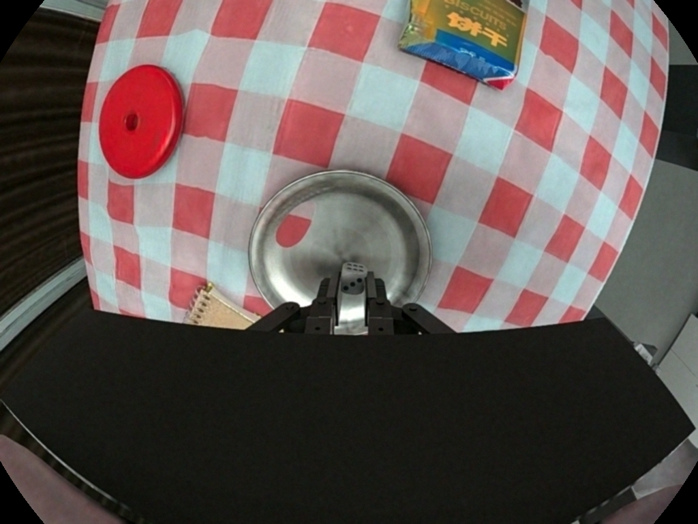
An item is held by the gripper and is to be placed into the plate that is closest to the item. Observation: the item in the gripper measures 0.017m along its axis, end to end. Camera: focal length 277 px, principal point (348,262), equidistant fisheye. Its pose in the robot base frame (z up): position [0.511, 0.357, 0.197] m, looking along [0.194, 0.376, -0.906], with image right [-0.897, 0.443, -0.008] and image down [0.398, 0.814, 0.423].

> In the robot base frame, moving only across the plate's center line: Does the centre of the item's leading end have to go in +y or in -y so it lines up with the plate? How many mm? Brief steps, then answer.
Move right ≈ -10.3 mm, along [-0.88, 0.48, 0.00]
Move away from the camera ≈ -6.0 mm, along [0.48, 0.88, 0.00]
y: -10.3 × 0.48 + -6.0 × 0.88 = -10.2 mm
=> -y, 10.2 mm

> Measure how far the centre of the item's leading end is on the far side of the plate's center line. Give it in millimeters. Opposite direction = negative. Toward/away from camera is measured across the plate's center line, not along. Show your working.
Leading end at (353,272), plate at (339,263)
Gap along the axis ≈ 2.9 mm
Pushed straight in, it lands at (353,271)
Its miss has a component of 7.3 px away from the camera
Scale that way ≈ 1.22 px/mm
Offset = 7.3 / 1.22 = 6.0 mm
=> 6.0

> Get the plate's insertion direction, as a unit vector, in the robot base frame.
[0.00, 0.00, -1.00]

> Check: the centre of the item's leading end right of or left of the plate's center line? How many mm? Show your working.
Leading end at (353,272), plate at (339,263)
Gap along the axis ≈ 2.9 mm
Pushed straight in, it lands at (353,271)
Its miss has a component of 14.0 px right
Scale that way ≈ 1.36 px/mm
Offset = 14.0 / 1.36 = 10.3 mm
=> Right, 10.3 mm

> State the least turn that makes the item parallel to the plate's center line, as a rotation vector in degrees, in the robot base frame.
[-1, -1, 0]

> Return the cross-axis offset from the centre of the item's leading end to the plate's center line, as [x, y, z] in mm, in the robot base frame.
[6.2, -10.1, 0.0]
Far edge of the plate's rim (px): (337,333)
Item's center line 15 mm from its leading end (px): (352,282)
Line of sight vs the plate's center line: 25°
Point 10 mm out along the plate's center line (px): (338,269)
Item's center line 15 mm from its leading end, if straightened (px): (353,283)
